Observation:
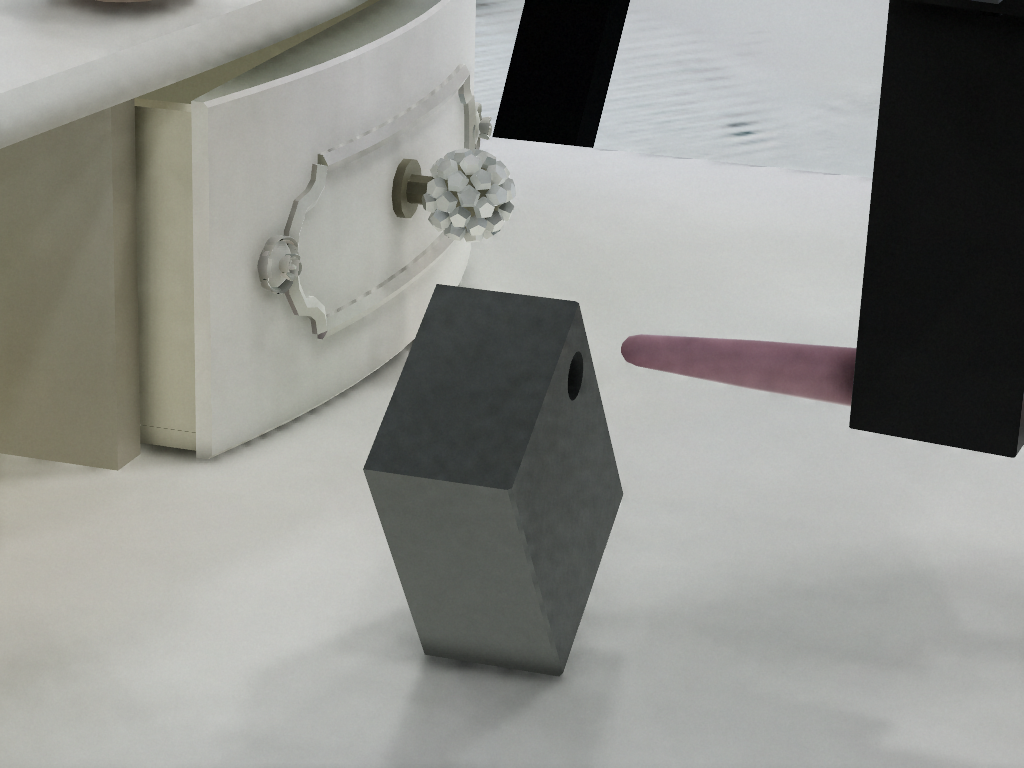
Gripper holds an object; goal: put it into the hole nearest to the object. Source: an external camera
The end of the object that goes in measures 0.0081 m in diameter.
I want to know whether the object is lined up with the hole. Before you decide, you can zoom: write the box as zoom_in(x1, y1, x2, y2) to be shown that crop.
zoom_in(560, 130, 840, 410)
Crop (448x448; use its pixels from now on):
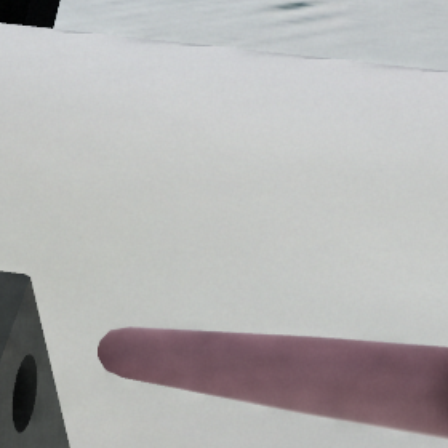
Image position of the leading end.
(100, 348)
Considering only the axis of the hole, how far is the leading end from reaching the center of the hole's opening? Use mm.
7 mm
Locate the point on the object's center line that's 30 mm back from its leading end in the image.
(362, 381)
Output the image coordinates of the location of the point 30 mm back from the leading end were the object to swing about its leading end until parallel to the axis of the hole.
(363, 382)
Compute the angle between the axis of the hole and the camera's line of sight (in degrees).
73 deg
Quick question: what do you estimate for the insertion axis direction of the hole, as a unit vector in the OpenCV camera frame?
[-0.94, -0.13, 0.31]
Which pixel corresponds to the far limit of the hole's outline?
(36, 394)
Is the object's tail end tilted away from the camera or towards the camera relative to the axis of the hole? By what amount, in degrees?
towards, 1 deg
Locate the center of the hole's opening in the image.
(24, 393)
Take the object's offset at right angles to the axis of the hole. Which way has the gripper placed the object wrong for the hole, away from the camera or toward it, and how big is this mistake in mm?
Away from the camera, 5 mm.
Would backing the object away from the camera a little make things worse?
Yes
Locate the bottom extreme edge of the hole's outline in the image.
(19, 433)
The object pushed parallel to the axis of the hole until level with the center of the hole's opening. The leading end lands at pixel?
(44, 341)
